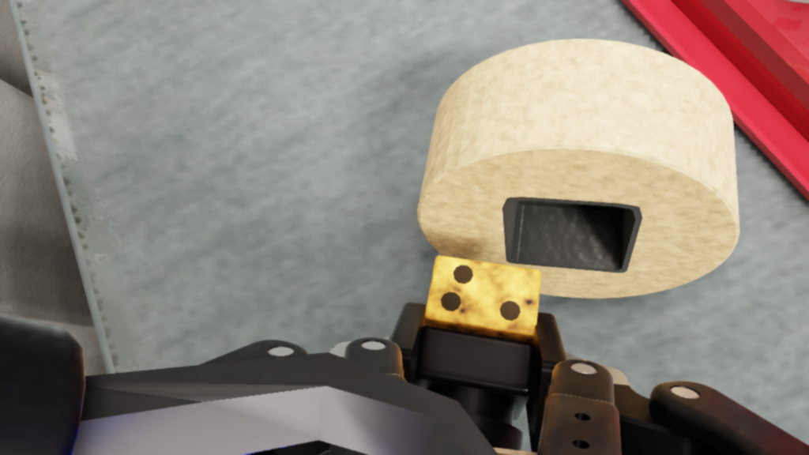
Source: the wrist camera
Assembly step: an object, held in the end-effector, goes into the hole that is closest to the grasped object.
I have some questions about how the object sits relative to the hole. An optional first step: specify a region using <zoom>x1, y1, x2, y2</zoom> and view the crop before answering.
<zoom>280, 45, 690, 455</zoom>
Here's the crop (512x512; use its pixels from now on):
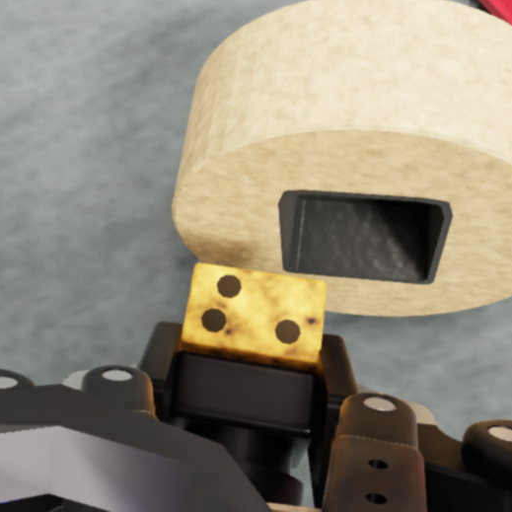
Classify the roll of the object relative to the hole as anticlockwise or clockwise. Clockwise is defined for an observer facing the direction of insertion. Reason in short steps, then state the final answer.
Across its leading end, its midline runs from [195, 291] to [318, 310]
Matched to the hole, that would run from [195, 294] to [318, 307]
So it's rolled about 7° clockwise
=> Clockwise
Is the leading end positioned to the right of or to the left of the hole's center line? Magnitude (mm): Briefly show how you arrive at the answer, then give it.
Leading end at [256, 300], hole at [360, 240]
Gap along the axis ≈ 19.1 mm
Pushed straight in, it lands at [265, 227]
Its miss has a component of 95.2 px to the left
Scale that way ≈ 4.31 px/mm
Offset = 95.2 / 4.31 = 22.1 mm
=> Left, 22.1 mm
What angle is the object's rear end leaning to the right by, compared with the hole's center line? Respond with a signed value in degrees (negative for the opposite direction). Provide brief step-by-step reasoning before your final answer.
Leading end at [256, 300]
30 mm back along its center line: [238, 430]
If it were straight, that would be at [238, 430]
The difference has a component of 0.5 px to the left
At about 4.77 px/mm, that's 0.5 / 4.77 = 0.1 mm
Its rear end leans asin(0.1 / 30) = 0° that way
=> 0
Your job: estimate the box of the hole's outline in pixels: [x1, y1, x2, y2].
[284, 192, 448, 281]
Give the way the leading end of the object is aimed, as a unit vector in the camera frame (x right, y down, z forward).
[0.18, -0.87, 0.46]
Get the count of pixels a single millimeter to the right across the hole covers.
4.4
